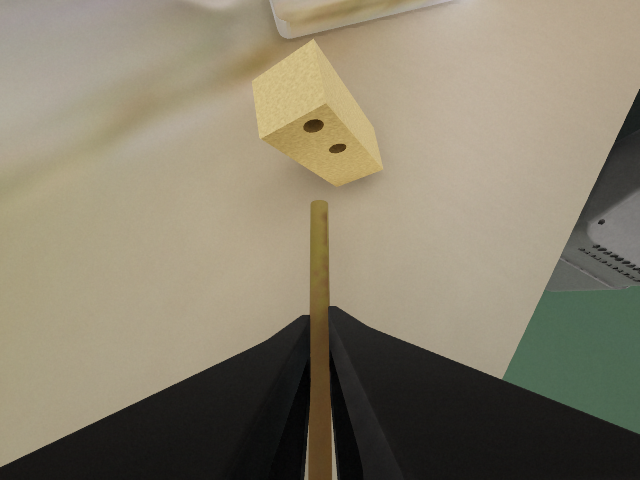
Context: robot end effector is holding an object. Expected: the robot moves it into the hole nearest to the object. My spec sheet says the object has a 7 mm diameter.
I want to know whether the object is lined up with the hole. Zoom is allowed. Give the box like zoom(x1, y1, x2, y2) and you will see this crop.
zoom(240, 70, 440, 270)
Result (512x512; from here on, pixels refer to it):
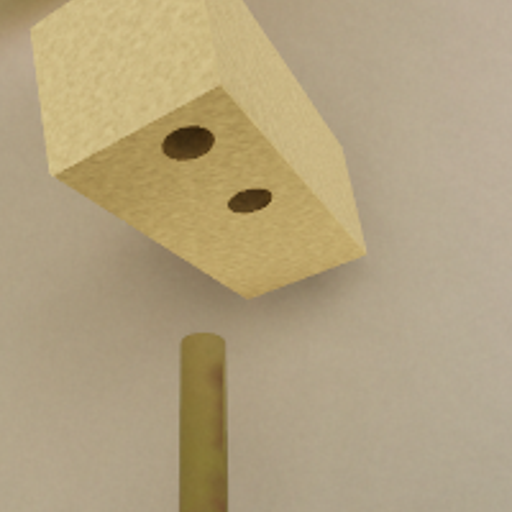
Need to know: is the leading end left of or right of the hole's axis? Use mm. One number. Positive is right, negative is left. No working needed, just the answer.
-3.1
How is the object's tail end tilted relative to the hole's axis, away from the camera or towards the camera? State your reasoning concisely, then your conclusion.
If it were straight, the object would be seen about 70° from end-on
It's seen about 65° from end-on
Its tail end leans 70 - 65 = 5° towards the camera, so its leading end points away from the camera
So: Towards
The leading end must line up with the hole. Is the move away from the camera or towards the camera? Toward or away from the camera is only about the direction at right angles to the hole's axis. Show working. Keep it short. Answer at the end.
Leading end at [203, 341], hole at [188, 144]
Gap along the axis ≈ 29.7 mm
Pushed straight in, it lands at [172, 167]
Its miss has a component of 20.4 px away from the camera
Scale that way ≈ 3.85 px/mm
Offset = 20.4 / 3.85 = 5.3 mm
So: Towards
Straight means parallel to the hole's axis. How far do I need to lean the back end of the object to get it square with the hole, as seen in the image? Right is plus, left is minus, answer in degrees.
9°
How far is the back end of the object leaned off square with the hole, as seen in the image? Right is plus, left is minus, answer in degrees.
-9°
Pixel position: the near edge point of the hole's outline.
[185, 126]
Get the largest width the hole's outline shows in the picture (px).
54 px
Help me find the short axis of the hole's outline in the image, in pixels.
33 px
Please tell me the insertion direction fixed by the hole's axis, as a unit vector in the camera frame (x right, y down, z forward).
[-0.17, -0.96, 0.21]
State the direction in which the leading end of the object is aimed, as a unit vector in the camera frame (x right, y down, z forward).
[0.00, -0.95, 0.30]
